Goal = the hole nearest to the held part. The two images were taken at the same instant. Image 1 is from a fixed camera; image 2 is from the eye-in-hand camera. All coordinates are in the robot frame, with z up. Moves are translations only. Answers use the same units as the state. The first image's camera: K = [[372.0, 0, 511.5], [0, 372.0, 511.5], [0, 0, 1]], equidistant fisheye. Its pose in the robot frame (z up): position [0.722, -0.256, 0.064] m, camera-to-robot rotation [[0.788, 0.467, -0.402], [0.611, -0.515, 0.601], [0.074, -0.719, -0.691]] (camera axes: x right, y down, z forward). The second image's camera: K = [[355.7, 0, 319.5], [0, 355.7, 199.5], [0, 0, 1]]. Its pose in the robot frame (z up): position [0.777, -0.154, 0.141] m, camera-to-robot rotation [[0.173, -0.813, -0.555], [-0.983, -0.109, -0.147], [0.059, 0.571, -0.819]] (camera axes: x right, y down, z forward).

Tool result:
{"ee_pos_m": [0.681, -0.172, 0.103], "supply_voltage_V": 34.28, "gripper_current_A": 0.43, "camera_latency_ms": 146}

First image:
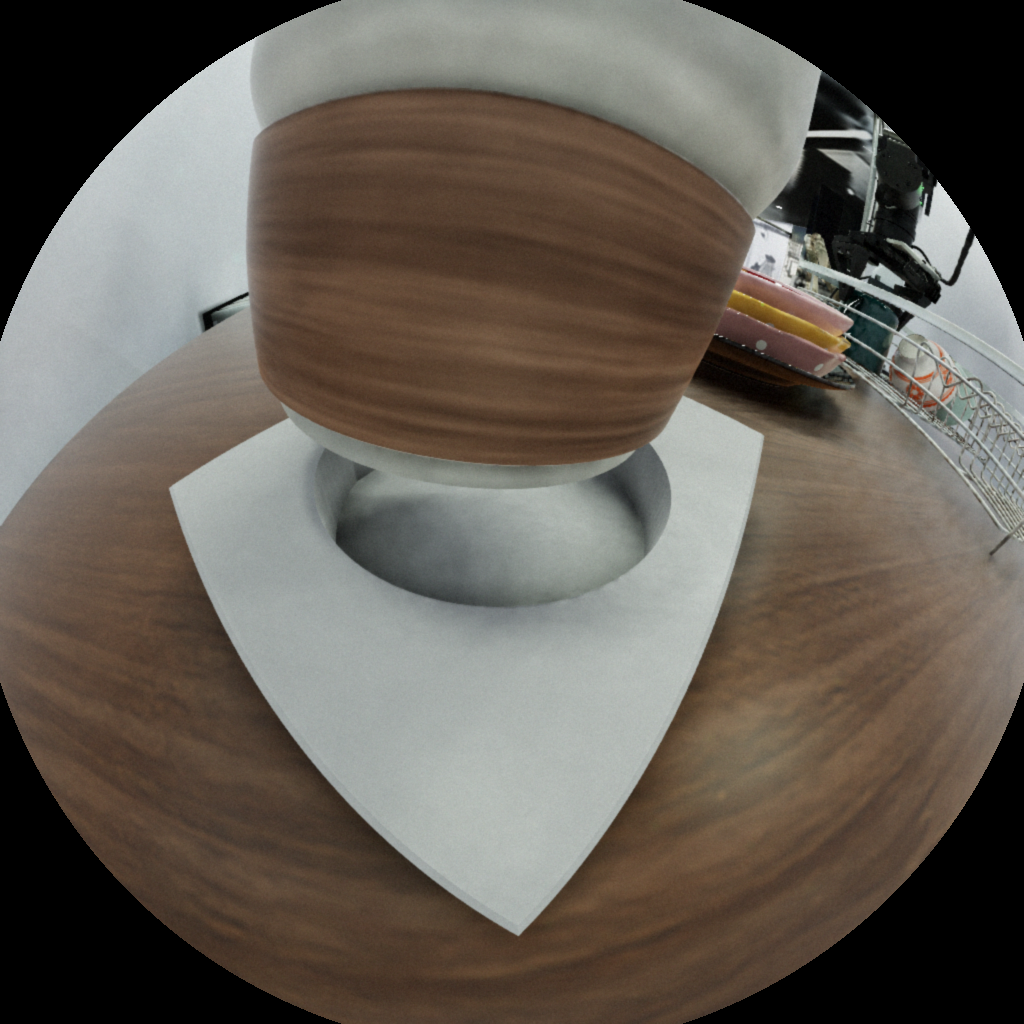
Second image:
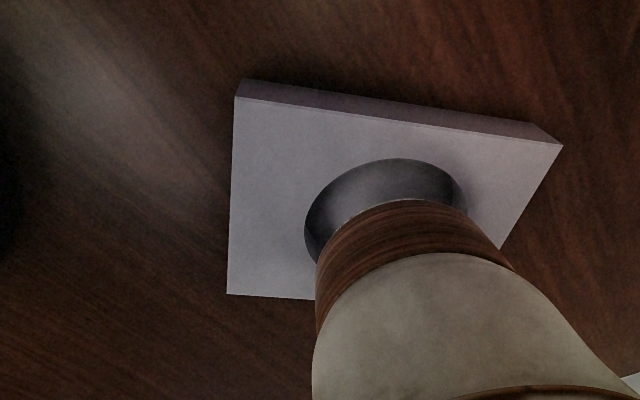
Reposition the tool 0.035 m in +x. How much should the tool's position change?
[0.035, 0.000, 0.000]
